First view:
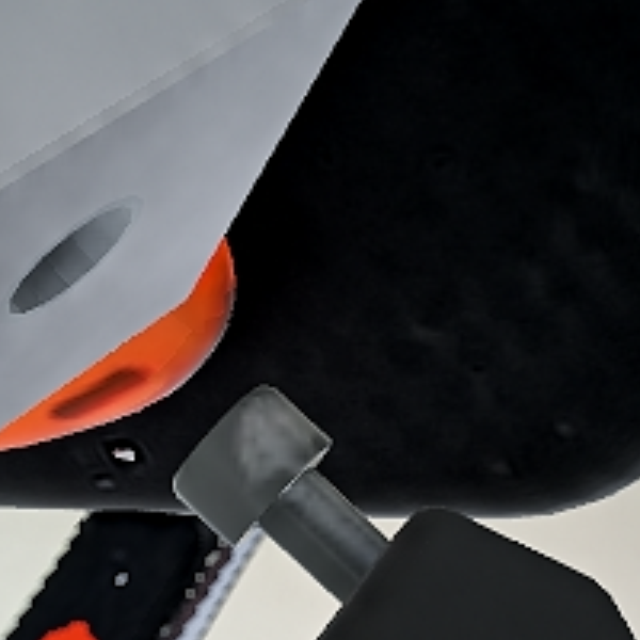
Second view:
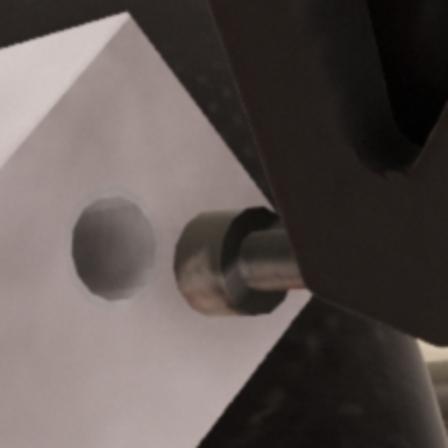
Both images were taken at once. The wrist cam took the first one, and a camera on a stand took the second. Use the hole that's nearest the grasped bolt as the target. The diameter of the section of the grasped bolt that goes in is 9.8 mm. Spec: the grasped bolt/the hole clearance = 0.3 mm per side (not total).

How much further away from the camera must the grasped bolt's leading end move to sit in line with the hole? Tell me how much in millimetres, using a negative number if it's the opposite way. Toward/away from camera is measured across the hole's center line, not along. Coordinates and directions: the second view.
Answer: 1.2

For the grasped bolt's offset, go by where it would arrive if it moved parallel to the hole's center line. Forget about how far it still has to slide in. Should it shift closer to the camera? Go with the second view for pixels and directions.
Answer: No

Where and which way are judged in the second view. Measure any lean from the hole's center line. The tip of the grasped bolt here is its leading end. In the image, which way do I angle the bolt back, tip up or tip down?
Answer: Tip down

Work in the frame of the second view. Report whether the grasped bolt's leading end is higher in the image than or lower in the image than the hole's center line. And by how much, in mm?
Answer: Lower, 2.5 mm

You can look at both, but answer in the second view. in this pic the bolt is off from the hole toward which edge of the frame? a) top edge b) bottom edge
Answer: b

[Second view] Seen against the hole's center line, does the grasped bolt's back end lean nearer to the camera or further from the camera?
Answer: Further

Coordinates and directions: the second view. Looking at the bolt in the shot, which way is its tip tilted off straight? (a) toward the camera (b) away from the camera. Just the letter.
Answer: a
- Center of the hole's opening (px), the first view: (71, 261)
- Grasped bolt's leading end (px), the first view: (217, 434)
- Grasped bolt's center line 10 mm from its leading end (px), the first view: (327, 535)
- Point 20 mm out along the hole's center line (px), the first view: (270, 496)
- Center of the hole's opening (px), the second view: (114, 248)
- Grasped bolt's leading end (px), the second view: (206, 264)
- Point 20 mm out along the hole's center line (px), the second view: (256, 230)
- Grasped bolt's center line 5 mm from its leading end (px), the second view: (249, 261)
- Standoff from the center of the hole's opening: 14.4 mm
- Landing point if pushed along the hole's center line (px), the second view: (107, 275)
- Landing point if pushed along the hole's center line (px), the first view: (77, 269)
